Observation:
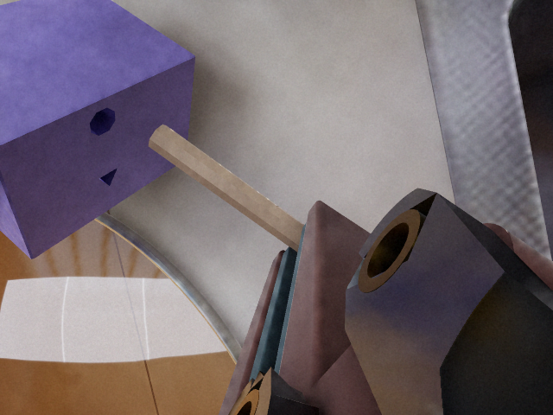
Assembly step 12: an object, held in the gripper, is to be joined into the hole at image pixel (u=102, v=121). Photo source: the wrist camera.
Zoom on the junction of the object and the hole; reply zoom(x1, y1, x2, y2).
zoom(0, 0, 300, 300)
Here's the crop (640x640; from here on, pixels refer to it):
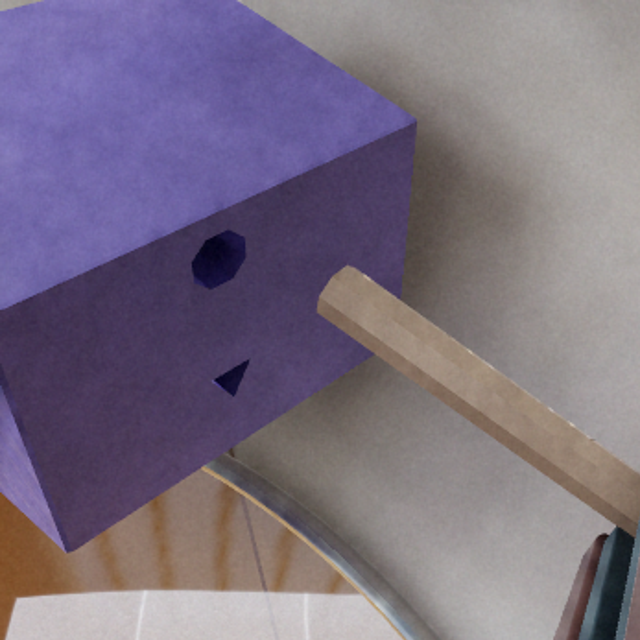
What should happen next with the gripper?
Tilt the object's tail end 11° towards the camera, pivoting on its leading end. Shift the object 5.6 mm down in the image and 12.9 mm away from the camera. Then push it straight in.
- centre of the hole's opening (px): [219, 260]
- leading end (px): [336, 289]
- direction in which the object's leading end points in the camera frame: [-0.81, -0.58, 0.04]
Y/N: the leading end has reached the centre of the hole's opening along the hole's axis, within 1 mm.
no
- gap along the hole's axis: 24.3 mm
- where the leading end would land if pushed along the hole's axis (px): [189, 180]
